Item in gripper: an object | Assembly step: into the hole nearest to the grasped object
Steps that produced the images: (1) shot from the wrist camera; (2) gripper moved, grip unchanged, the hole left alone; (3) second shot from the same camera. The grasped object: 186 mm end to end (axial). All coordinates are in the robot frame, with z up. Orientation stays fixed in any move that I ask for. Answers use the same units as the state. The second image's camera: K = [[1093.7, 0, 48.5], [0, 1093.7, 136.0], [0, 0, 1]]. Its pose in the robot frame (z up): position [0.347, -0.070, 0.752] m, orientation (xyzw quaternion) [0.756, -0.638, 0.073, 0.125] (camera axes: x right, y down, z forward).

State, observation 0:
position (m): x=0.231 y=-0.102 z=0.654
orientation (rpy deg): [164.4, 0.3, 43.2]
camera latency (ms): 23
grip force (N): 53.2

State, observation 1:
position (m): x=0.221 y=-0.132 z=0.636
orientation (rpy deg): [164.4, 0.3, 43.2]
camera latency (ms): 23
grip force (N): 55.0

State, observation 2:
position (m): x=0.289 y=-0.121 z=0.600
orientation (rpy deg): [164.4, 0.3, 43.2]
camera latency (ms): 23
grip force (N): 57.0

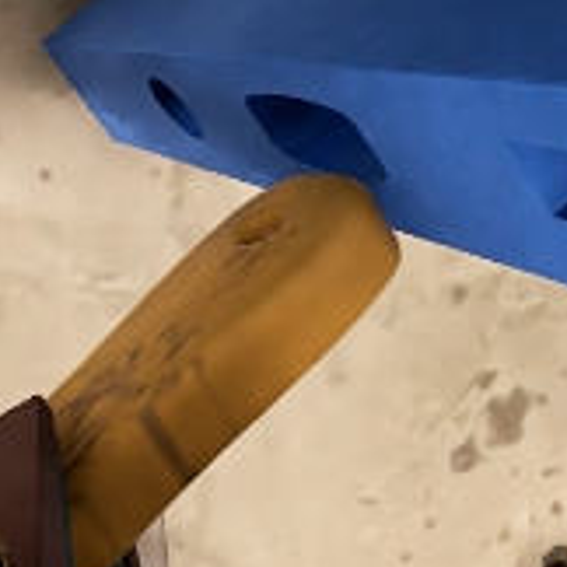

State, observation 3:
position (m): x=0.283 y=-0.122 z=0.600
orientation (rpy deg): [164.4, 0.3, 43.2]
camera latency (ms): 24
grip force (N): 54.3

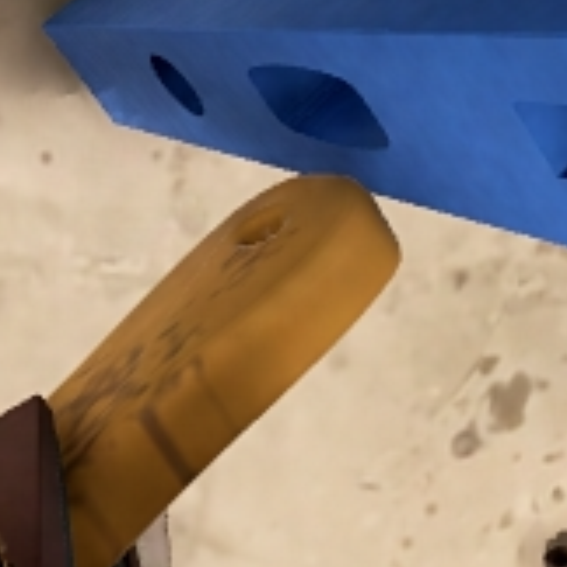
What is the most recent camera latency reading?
24 ms
